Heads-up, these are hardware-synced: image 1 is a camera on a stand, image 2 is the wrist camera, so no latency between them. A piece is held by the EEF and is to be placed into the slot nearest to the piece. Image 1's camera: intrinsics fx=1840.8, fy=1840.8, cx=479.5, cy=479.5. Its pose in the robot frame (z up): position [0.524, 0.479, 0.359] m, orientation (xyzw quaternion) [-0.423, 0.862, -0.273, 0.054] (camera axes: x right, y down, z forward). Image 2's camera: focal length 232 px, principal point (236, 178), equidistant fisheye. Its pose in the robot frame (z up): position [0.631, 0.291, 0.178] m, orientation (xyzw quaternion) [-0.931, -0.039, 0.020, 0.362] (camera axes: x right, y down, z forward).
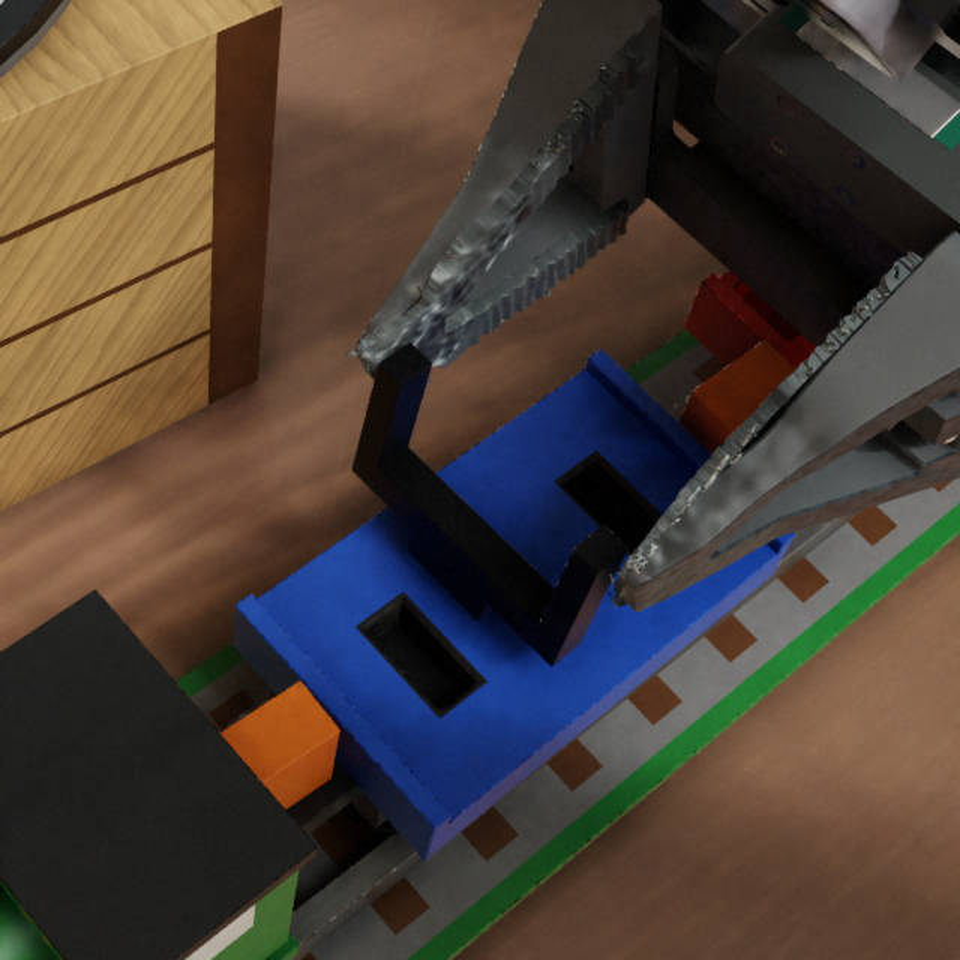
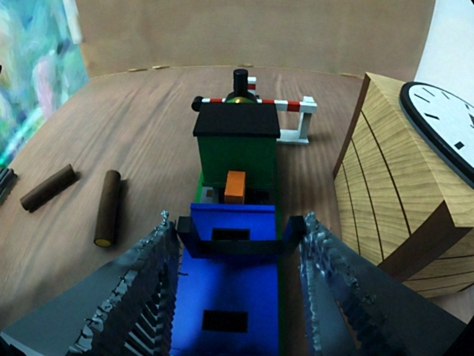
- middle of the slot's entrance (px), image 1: (421, 654)
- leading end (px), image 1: (454, 580)
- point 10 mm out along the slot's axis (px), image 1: (427, 630)
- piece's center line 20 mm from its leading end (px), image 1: (475, 524)
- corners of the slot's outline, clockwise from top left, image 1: (363, 627), (402, 598), (479, 680), (440, 711)
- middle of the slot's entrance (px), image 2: (230, 236)
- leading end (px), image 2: (241, 257)
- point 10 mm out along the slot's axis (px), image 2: (230, 228)
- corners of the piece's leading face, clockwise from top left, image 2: (224, 251), (258, 251), (258, 263), (224, 263)
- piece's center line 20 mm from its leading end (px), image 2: (241, 245)
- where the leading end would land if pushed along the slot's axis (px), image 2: (241, 258)
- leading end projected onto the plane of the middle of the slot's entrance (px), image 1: (453, 584)

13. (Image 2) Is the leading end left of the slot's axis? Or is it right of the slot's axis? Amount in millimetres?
6.1 mm right

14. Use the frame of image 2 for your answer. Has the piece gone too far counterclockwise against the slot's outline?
Yes

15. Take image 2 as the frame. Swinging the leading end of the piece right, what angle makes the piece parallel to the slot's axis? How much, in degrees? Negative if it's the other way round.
-0.8

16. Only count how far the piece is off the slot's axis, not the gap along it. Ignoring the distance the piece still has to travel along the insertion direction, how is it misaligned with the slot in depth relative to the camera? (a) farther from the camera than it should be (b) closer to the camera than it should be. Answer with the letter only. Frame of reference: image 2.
b

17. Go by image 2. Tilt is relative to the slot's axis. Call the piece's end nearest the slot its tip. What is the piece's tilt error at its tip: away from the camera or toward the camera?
The tip is off by 4.2° away from the camera.
